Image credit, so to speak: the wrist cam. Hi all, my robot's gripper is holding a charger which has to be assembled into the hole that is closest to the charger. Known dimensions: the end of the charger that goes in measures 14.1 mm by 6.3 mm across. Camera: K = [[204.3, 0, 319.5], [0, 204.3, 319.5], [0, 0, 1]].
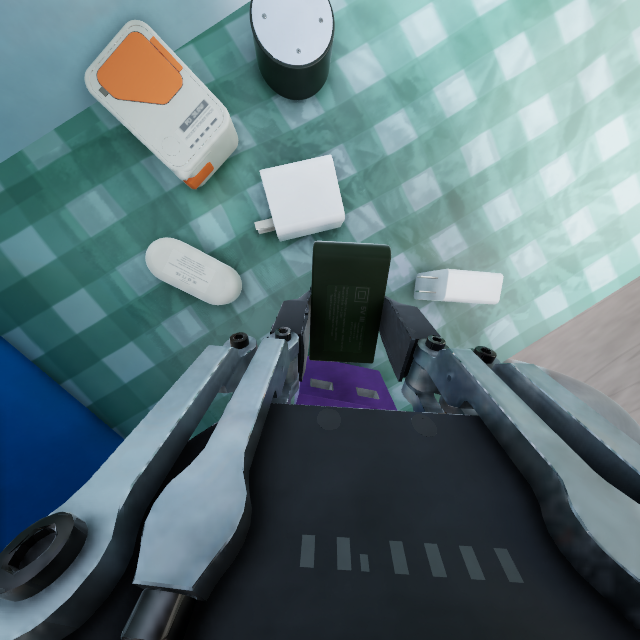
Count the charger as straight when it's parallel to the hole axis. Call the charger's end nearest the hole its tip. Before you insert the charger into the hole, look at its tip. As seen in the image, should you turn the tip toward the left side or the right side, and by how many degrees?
The left side, 12 degrees
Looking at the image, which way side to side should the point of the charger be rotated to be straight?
Left
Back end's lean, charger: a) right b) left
b
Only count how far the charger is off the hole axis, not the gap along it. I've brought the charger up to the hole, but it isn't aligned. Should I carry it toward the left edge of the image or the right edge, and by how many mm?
The left edge, 4.2 mm
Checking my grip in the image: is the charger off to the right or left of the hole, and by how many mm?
Right, 4.2 mm
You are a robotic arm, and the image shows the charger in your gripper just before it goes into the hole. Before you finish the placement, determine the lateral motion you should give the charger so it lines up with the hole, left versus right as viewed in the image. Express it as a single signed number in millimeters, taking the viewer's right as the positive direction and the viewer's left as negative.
-4.2 mm
